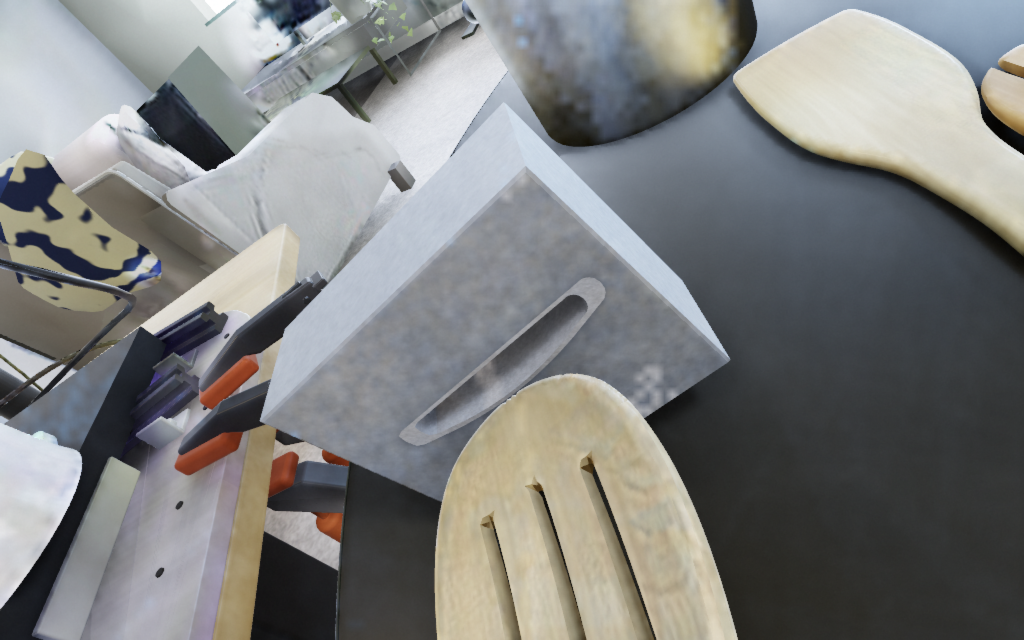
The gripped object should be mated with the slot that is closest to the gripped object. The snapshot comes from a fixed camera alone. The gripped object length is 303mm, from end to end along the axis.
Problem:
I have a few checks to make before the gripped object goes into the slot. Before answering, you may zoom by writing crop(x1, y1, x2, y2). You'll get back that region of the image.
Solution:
crop(150, 100, 690, 640)
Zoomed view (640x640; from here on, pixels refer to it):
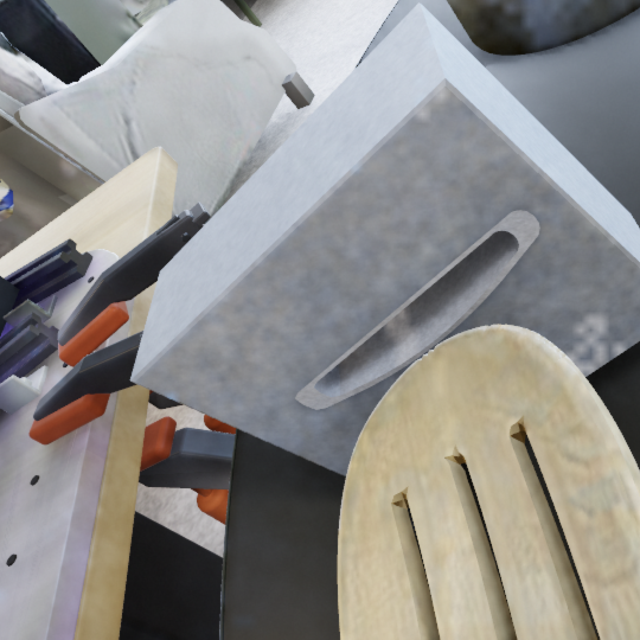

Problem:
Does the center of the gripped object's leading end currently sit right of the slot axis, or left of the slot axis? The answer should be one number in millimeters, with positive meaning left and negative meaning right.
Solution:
-1.0

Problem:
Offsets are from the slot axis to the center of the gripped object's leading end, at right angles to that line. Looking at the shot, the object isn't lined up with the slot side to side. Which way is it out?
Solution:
Right

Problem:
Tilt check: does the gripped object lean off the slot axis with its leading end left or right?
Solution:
Left

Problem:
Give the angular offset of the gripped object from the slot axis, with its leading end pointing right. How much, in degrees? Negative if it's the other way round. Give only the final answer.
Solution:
-3

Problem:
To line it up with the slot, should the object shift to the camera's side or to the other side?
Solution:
the other side

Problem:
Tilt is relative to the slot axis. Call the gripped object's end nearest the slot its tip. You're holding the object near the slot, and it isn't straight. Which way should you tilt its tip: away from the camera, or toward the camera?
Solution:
away

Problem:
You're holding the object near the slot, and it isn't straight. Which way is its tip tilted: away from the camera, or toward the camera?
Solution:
toward
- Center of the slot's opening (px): (418, 325)
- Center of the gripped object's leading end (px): (428, 355)
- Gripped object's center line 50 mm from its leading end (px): (493, 620)
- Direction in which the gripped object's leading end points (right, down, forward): [-0.19, -0.66, 0.73]
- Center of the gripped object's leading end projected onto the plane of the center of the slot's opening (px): (421, 310)
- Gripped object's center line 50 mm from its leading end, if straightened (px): (473, 617)
